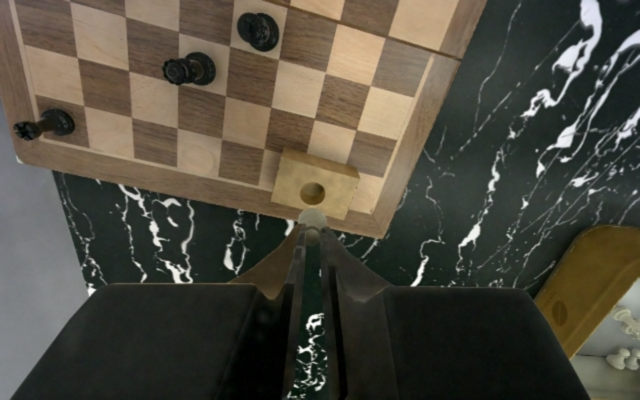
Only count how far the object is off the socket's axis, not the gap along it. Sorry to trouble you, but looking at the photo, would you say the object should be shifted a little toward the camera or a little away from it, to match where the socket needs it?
away
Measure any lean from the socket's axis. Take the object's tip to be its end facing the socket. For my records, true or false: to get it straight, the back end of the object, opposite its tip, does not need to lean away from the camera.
False
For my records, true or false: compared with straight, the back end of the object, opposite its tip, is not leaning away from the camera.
True
